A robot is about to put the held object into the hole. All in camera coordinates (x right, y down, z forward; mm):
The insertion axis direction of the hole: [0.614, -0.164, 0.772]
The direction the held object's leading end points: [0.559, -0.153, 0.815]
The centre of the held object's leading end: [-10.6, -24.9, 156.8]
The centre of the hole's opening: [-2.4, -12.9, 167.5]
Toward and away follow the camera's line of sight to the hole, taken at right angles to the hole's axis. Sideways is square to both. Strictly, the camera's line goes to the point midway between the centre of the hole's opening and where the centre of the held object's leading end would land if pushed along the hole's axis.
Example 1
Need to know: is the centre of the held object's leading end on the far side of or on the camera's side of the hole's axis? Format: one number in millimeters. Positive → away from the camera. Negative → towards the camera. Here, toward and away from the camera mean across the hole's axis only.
-0.4
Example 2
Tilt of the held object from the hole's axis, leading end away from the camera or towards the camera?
away
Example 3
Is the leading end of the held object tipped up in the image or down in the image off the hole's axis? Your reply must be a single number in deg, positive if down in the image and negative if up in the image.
1
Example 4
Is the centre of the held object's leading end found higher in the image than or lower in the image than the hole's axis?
higher
